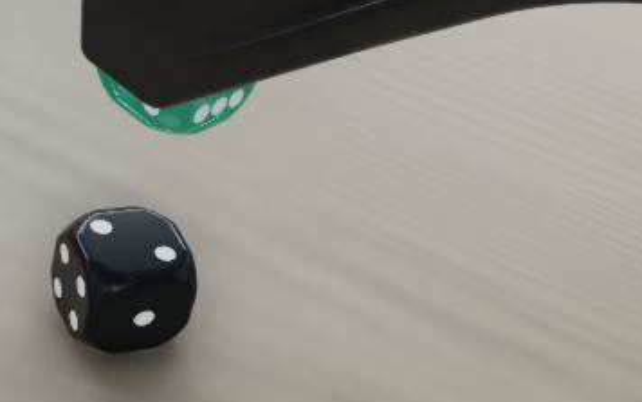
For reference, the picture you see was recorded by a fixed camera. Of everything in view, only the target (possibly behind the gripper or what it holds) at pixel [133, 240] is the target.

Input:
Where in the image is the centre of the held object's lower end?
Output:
(169,99)
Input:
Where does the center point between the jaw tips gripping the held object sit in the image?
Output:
(179,60)
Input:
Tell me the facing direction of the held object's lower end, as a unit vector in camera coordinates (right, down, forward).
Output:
[-0.38, 0.69, 0.61]
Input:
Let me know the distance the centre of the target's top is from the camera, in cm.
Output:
17.7 cm
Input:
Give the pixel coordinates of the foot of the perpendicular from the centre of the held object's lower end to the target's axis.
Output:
(158,132)
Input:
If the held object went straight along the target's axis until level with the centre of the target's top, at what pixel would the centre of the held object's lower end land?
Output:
(143,205)
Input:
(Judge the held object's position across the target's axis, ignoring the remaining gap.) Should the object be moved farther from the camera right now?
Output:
No
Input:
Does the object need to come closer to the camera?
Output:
Yes.
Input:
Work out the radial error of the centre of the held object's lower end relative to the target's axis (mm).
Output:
7 mm
